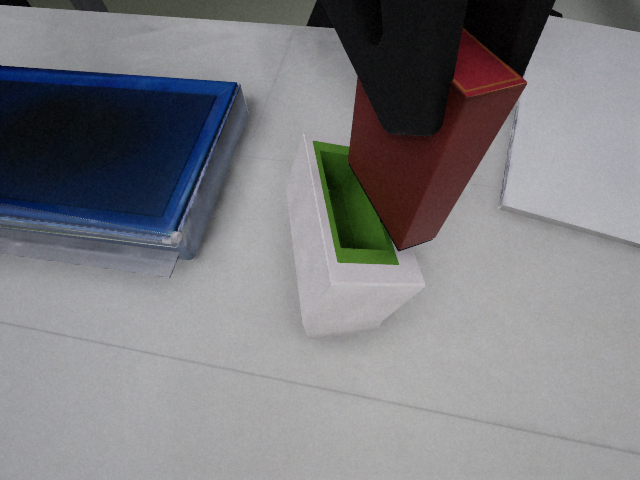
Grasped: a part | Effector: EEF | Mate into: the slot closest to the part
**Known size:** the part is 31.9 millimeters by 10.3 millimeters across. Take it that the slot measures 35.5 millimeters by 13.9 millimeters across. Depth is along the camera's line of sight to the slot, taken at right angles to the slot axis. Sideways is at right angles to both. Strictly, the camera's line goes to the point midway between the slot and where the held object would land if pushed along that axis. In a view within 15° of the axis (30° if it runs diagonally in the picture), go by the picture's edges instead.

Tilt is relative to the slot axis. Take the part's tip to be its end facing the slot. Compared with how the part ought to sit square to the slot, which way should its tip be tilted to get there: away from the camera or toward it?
Toward it
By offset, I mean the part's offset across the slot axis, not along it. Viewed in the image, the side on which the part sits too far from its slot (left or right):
Right
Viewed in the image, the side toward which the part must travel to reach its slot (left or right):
Left
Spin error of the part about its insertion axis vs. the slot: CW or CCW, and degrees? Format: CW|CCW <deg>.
CCW 12
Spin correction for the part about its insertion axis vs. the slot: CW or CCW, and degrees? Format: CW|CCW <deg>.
CW 12
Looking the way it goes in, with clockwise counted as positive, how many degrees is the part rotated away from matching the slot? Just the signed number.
-12
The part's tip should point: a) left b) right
a
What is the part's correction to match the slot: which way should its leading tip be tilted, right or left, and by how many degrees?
Left, 13 degrees
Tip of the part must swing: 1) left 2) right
1
